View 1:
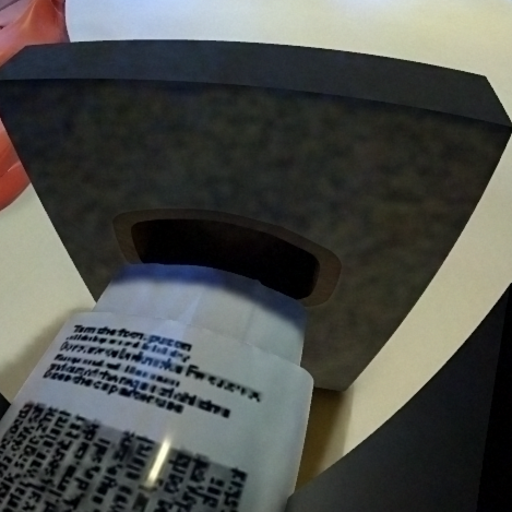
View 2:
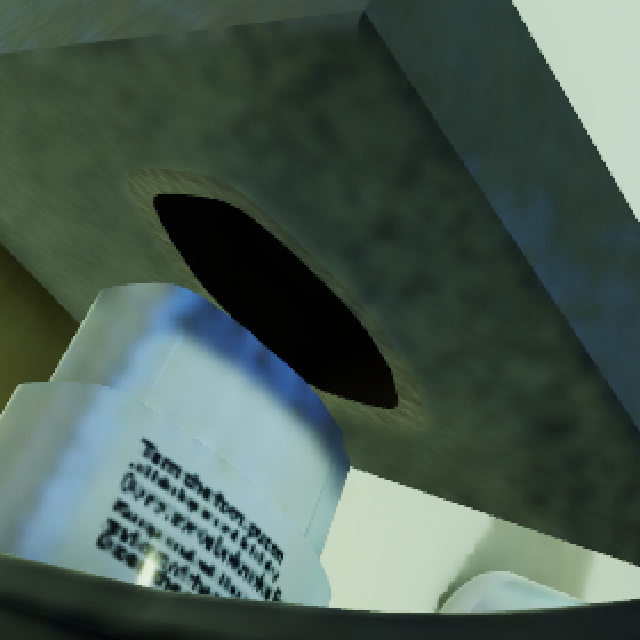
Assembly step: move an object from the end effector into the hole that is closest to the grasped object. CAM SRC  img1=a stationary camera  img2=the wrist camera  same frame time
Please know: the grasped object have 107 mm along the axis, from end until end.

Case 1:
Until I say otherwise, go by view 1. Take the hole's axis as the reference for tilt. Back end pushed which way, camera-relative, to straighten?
Away from the camera.
